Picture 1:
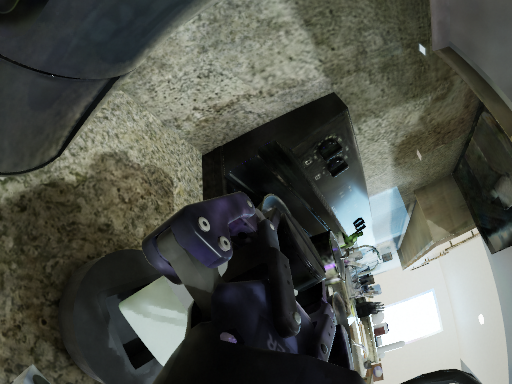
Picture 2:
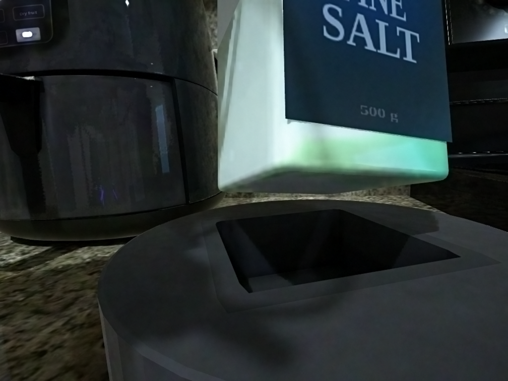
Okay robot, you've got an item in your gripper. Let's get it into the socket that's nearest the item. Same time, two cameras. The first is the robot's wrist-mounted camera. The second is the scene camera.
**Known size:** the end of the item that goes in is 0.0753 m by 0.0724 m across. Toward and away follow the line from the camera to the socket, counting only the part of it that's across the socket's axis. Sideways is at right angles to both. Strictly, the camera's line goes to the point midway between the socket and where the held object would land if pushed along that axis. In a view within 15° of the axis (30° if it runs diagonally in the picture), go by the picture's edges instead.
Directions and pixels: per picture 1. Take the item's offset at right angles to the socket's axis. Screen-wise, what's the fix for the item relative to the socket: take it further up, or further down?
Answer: Take it further down on the screen.
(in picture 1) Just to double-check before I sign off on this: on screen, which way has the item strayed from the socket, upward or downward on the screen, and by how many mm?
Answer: Upward, 2.4 mm
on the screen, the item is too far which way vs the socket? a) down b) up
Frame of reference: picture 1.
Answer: b
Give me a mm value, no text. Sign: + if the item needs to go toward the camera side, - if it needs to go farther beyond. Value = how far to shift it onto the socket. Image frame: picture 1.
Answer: 2.8
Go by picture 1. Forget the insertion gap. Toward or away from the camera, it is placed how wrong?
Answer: Too far away from the camera
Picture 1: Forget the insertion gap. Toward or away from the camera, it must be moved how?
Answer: Toward the camera
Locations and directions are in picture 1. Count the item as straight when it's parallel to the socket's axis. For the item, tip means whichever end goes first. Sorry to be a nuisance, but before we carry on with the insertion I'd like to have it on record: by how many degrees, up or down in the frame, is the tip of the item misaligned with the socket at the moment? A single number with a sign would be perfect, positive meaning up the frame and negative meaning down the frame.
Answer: -14.6°
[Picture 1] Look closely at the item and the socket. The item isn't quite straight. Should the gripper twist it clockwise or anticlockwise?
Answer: clockwise
